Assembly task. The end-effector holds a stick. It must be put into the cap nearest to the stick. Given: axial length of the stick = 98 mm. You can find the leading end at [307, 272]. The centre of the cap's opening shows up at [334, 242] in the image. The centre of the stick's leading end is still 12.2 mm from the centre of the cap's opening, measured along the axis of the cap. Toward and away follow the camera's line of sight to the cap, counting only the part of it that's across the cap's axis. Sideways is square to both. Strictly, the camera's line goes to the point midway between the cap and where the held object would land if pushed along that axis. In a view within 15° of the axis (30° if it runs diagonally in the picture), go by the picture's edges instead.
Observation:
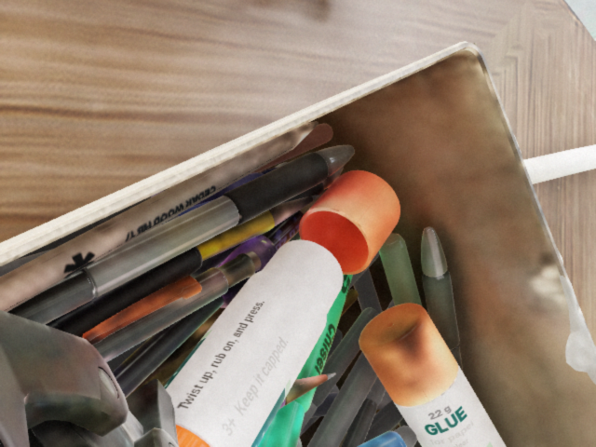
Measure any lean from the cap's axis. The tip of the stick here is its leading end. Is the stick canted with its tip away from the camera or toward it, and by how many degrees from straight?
Tip away from the camera, 10.3°

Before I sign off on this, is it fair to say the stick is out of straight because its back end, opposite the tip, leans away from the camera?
No
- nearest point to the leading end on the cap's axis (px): [316, 264]
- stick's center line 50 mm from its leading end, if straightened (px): [217, 385]
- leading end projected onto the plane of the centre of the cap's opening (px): [325, 249]

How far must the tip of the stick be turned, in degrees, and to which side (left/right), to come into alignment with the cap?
2.9 degrees, right
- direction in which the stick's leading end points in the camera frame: [0.37, -0.47, 0.80]
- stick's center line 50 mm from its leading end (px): [237, 376]

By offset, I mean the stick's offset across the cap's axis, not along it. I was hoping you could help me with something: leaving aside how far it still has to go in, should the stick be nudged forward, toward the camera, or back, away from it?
forward

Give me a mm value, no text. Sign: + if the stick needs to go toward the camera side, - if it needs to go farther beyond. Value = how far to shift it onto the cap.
5.4
